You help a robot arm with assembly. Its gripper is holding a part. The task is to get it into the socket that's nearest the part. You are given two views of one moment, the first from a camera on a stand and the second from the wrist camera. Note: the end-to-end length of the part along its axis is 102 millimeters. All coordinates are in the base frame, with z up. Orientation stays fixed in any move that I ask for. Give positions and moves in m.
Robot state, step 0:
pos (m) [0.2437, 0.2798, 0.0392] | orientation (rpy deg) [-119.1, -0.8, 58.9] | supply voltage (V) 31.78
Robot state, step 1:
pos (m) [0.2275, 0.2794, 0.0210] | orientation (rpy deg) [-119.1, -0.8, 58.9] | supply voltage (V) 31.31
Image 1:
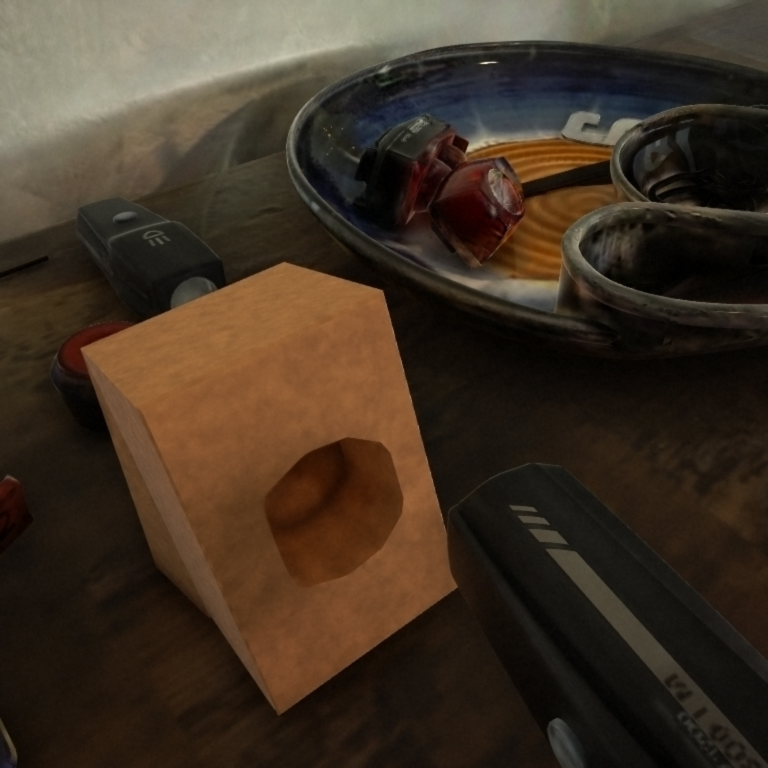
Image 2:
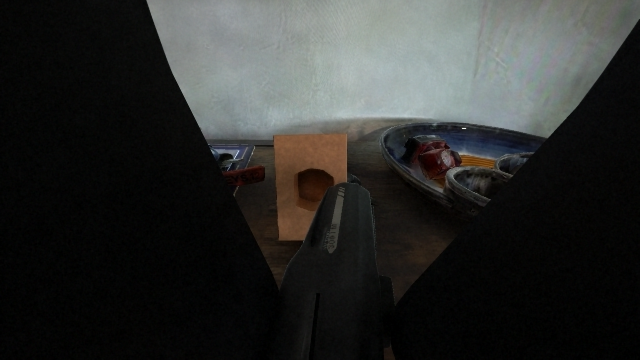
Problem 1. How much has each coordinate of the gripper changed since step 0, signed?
[-0.0162, -0.0004, -0.0182]
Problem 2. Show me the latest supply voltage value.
31.31 V
